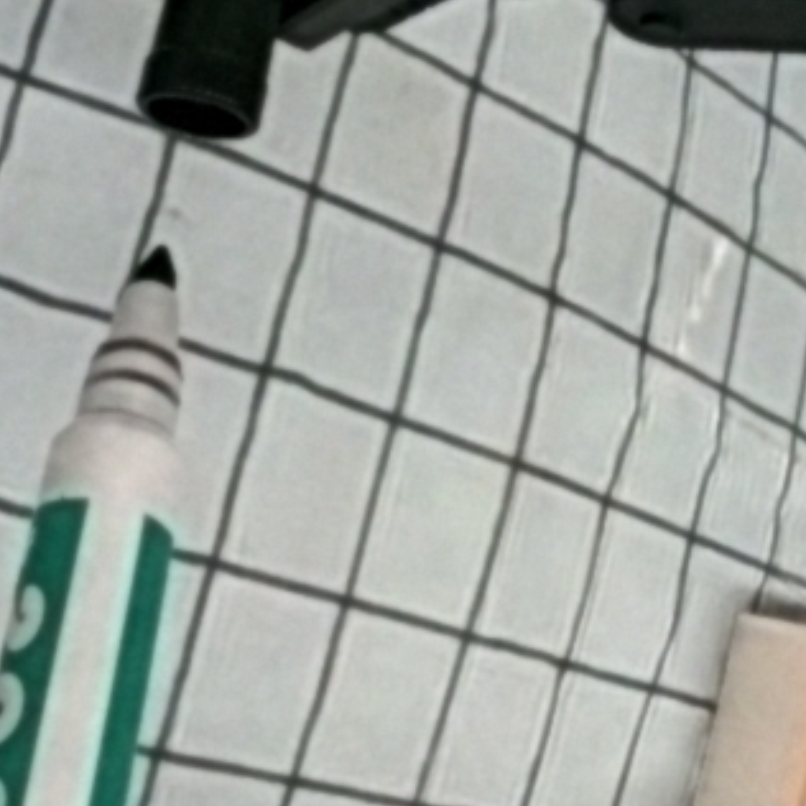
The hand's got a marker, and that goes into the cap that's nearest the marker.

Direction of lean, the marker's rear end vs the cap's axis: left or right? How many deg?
right, 1 deg

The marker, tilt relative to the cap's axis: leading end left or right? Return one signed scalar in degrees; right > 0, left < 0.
-1

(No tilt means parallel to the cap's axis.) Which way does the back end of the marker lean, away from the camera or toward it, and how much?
Toward the camera, 24 degrees.

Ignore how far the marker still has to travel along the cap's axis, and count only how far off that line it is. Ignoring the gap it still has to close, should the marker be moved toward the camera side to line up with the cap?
Yes

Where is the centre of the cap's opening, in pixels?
(195, 118)

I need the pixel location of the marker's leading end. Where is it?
(162, 247)

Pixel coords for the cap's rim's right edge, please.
(246, 130)

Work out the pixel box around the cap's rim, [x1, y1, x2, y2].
[145, 97, 246, 138]

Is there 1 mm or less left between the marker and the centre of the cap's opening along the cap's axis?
no

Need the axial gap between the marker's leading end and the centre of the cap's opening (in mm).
15.8 mm

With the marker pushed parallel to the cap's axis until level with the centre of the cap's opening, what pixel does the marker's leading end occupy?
(188, 136)
